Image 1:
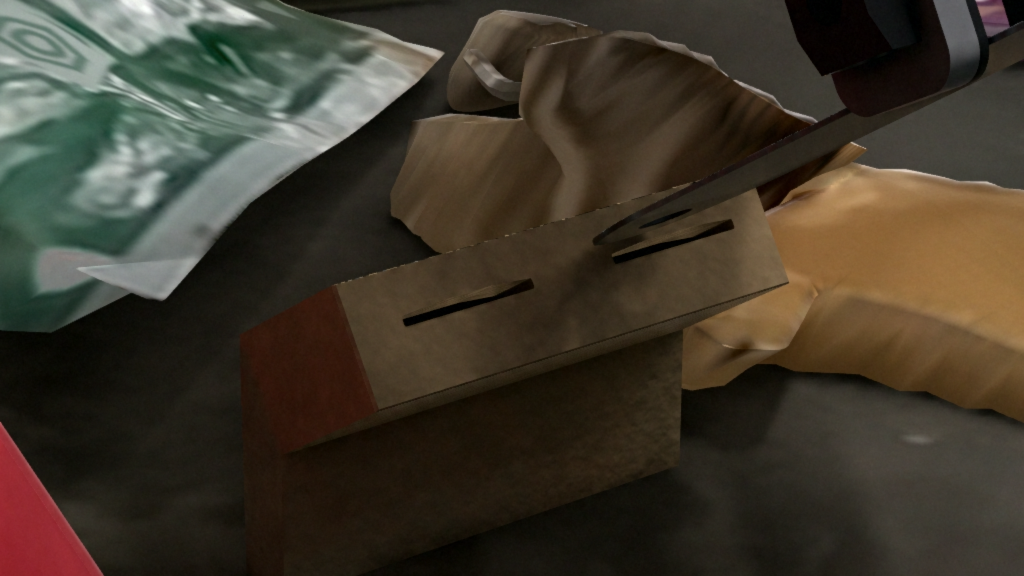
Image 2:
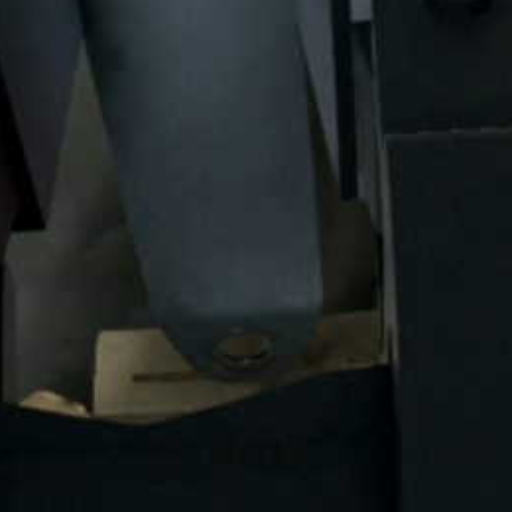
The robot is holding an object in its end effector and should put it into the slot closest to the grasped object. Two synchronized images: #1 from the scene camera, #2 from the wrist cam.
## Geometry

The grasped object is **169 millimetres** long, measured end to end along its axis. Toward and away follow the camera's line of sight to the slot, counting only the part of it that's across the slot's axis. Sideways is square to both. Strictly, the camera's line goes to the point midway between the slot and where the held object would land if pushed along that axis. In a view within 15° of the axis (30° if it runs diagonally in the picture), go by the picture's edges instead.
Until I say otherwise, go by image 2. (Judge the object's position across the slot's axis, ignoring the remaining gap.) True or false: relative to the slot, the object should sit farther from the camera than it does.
True
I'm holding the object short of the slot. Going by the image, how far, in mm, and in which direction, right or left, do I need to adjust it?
8.9 mm, left
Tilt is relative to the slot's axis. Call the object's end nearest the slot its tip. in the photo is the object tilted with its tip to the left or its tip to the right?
right
